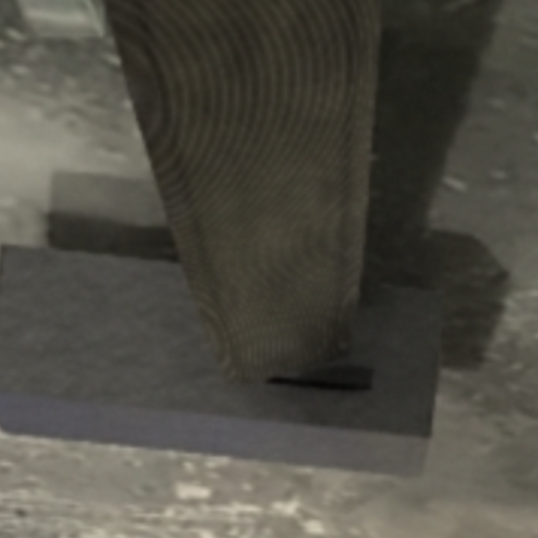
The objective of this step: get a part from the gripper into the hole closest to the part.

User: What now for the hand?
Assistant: Roll the part 21° clockwise, as seen from its back end. Move the part 1.9 mm right. Then guide it straight in.
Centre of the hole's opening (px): (301, 373)
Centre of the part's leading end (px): (287, 366)
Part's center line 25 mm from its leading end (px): (282, 321)
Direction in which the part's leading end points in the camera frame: [-0.02, 0.26, 0.97]
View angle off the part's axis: 13°
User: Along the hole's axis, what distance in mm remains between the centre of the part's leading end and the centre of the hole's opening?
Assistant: Hard to tell when looking along the axis: probably 0 to 21 mm. A look from the side would help.
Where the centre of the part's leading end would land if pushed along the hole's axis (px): (287, 373)
